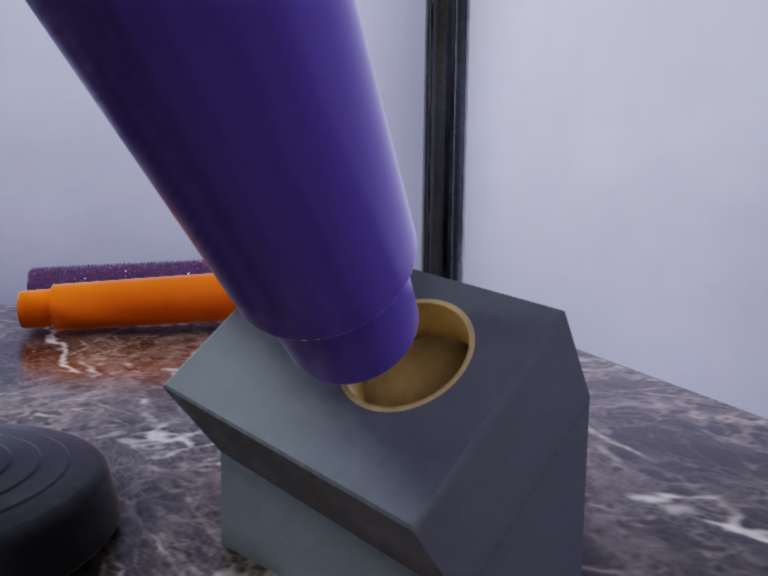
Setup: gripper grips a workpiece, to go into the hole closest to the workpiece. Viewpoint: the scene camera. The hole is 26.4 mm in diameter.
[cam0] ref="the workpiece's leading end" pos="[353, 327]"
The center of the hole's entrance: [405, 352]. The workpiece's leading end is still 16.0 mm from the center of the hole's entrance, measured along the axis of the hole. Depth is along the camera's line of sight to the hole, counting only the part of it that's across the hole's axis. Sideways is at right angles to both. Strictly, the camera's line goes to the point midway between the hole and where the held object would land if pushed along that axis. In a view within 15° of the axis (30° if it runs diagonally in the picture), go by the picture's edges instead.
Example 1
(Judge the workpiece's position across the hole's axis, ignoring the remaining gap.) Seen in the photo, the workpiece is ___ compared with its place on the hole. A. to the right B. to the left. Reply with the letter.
B
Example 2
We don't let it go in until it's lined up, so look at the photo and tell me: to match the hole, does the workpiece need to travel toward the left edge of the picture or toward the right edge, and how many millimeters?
Toward the right edge, 6 mm
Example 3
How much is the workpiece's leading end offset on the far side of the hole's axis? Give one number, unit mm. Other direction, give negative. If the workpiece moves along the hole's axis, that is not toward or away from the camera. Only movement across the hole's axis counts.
-4
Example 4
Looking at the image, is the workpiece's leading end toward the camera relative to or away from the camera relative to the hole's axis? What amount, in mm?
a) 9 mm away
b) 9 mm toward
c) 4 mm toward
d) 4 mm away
c
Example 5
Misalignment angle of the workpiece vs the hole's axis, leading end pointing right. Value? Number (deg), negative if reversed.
-3.8
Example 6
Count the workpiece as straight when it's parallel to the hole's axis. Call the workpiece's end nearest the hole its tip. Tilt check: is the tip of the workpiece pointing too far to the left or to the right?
left
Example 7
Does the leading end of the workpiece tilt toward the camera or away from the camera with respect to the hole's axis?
away
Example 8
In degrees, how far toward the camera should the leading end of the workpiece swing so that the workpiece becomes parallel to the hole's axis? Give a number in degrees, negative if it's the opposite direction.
13.1
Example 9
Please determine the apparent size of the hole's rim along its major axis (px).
133 px
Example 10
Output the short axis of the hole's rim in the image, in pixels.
94 px
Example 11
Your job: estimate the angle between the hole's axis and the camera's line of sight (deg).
45.2°
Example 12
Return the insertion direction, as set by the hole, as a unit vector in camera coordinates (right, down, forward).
[0.35, 0.68, 0.64]
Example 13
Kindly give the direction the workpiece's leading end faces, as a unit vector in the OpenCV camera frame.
[0.21, 0.57, 0.79]
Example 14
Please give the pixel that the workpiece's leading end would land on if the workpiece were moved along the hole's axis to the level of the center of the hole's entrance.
[384, 380]
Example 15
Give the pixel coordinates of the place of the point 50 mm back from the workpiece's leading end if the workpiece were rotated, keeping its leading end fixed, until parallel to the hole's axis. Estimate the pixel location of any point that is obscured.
[216, 91]
